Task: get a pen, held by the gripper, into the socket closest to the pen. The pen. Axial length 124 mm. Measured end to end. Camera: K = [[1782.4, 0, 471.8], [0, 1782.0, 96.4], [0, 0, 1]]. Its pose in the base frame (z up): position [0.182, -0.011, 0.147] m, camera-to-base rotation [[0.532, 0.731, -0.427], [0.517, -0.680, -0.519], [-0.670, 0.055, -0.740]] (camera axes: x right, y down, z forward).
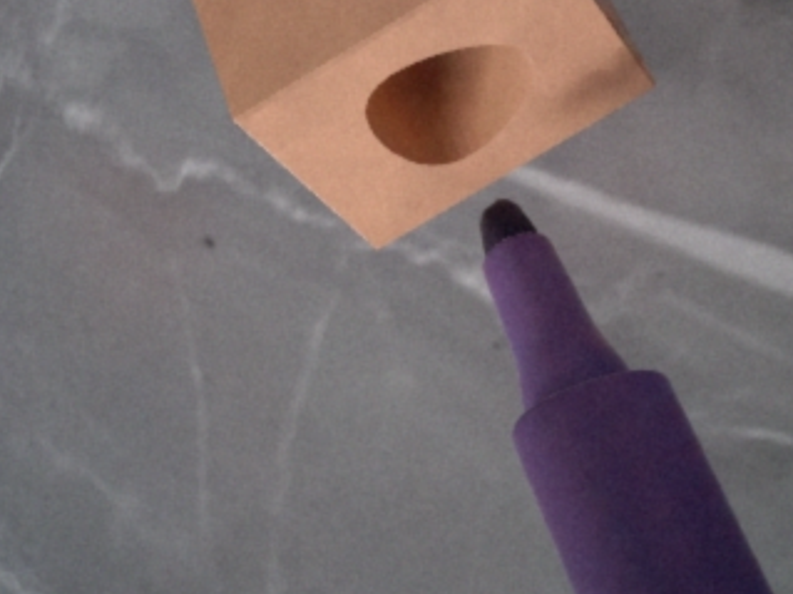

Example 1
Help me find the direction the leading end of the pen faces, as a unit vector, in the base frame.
[-0.96, 0.00, -0.28]

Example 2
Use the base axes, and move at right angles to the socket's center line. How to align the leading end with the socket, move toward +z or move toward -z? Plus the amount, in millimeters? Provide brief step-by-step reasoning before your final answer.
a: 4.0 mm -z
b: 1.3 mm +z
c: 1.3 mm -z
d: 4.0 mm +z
Move to the right ≈ -0.3 mm, along [0.19, 0.74, -0.64]
Move further from the camera ≈ -5.3 mm, along [0.21, -0.67, -0.71]
z: -0.3 × -0.64 + -5.3 × -0.71 = 4.0 mm
Answer: d

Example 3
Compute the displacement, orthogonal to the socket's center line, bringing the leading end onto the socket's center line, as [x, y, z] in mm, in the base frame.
[-1.1, 3.4, 3.9]

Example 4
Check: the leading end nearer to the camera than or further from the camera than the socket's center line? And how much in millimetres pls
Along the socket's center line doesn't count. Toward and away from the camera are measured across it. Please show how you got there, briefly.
Leading end at [495, 199], socket at [450, 104]
Gap along the axis ≈ 9.2 mm
Pushed straight in, it lands at [465, 132]
Its miss has a component of 31.6 px further from the camera
Scale that way ≈ 5.97 px/mm
Offset = 31.6 / 5.97 = 5.3 mm
Answer: 5.3 mm further
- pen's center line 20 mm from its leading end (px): [567, 361]
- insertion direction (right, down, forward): [-0.32, -0.72, 0.62]
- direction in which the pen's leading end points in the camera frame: [-0.33, -0.72, 0.62]
